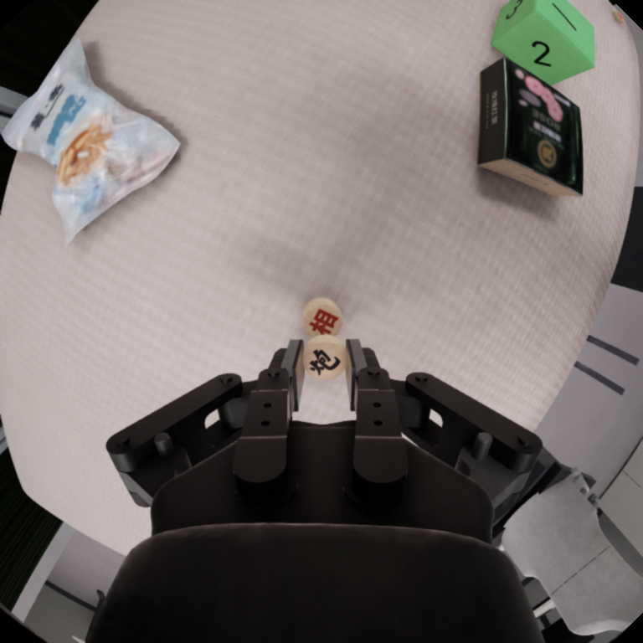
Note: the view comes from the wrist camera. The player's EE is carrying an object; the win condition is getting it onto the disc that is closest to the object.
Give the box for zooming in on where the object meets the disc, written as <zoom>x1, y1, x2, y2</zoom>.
<zoom>260, 260, 400, 400</zoom>
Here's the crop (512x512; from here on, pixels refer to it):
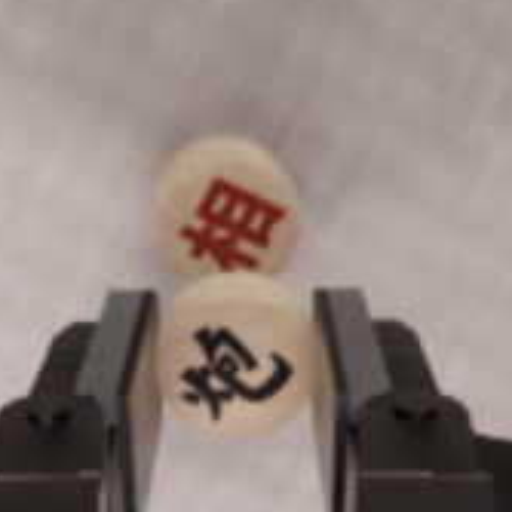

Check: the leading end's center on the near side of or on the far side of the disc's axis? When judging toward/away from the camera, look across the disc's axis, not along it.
far side

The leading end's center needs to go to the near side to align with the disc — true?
yes

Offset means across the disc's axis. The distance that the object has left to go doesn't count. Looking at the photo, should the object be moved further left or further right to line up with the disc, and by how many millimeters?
Further right, 3.4 mm

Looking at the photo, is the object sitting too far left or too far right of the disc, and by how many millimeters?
Too far left, 3.4 mm
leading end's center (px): (237, 341)
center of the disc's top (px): (229, 230)
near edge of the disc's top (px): (211, 161)
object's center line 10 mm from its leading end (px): (236, 368)
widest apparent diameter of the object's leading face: 154 px
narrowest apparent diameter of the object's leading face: 141 px
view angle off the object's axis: 23 degrees
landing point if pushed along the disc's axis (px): (228, 307)
